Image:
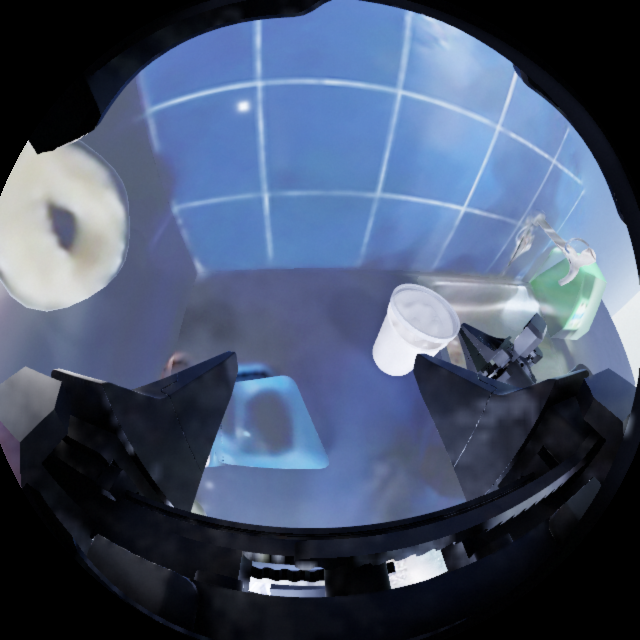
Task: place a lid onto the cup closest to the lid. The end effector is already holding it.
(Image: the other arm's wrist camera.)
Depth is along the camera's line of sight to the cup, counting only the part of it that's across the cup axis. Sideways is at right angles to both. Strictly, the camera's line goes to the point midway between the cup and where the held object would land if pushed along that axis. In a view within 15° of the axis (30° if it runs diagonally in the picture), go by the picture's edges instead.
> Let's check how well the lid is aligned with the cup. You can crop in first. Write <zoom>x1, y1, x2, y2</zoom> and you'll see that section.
<zoom>370, 240, 480, 350</zoom>
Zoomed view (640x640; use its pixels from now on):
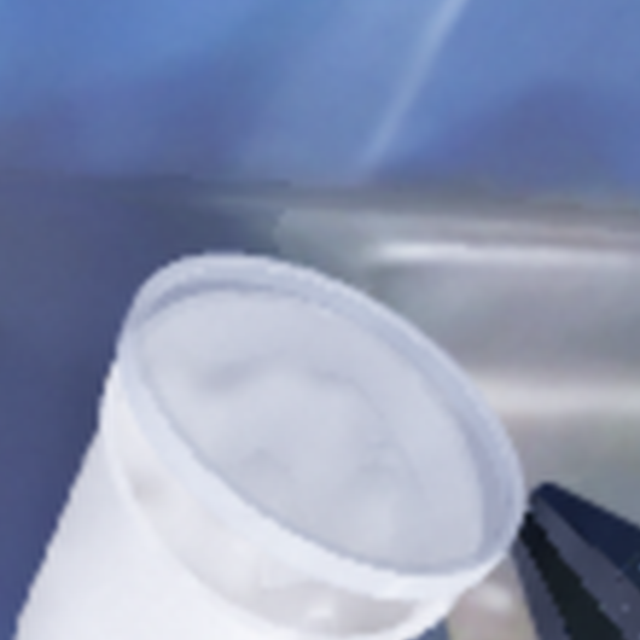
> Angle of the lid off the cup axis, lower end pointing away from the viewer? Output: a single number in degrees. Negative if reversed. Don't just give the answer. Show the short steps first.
If it were straight, the lid would be seen about 44° from end-on
It's seen about 57° from end-on
Its top leans 57 - 44 = 13° away from the viewer, so its lower end points toward the viewer
Answer: -13
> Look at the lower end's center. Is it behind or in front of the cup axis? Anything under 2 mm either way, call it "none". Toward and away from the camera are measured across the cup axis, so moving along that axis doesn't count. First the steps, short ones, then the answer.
Lower end at (322, 423), cup at (302, 456)
Gap along the axis ≈ 14.1 mm
Pushed straight on, it lands at (300, 453)
Its miss has a component of 1.4 px away from the viewer
Scale that way ≈ 2.8 px/mm
Offset = 1.4 / 2.8 = 0.5 mm
Answer: none
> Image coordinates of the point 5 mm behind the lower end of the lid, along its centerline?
(330, 409)
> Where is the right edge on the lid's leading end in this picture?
(501, 552)
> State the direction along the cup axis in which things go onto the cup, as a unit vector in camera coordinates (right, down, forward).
[-0.06, 0.53, 0.84]
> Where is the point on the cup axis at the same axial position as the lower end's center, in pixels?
(323, 426)
